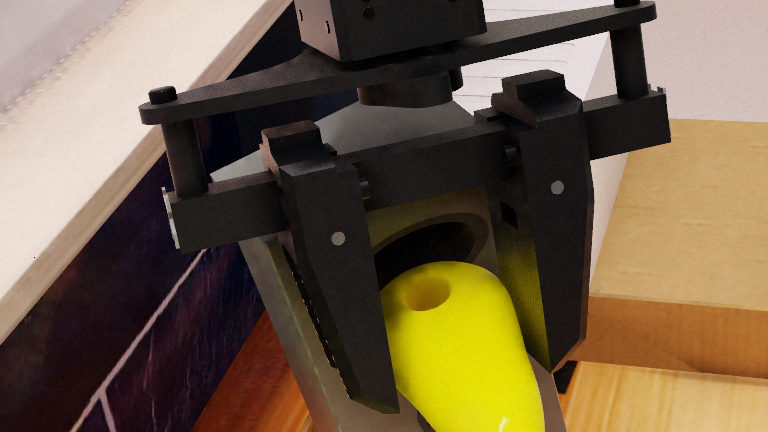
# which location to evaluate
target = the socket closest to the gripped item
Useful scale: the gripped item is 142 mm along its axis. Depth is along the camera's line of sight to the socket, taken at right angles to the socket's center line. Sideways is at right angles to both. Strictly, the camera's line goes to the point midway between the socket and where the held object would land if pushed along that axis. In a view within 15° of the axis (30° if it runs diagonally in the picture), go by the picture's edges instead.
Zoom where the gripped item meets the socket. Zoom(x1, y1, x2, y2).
zoom(290, 162, 560, 432)
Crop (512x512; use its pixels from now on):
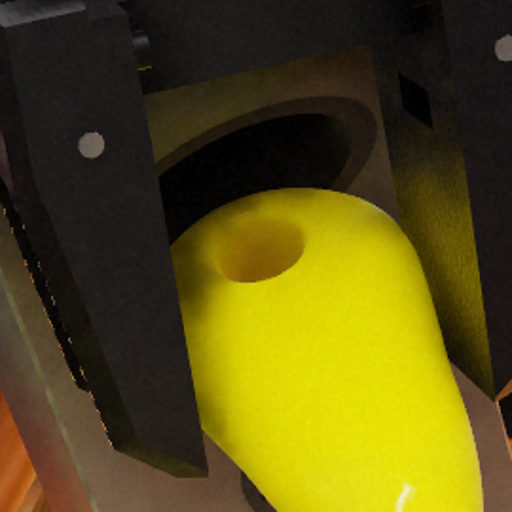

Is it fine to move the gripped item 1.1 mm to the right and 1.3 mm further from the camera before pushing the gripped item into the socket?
No. That move goes the wrong way. Tilt the gripped item's tail end 11° to the right and 7° nearer to the camera, pivoting on its leading end. Move the gripped item 1.1 mm to the right and 1.3 mm nearer to the camera. Then push it straight in.

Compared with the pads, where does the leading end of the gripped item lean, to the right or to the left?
left
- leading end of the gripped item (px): (233, 217)
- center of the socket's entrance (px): (229, 198)
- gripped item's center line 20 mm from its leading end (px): (299, 336)
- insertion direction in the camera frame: [-0.43, -0.44, 0.79]
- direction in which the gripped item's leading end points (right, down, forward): [-0.35, -0.63, 0.70]
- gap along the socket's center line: 1.6 mm
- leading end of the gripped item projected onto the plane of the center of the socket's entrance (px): (228, 210)
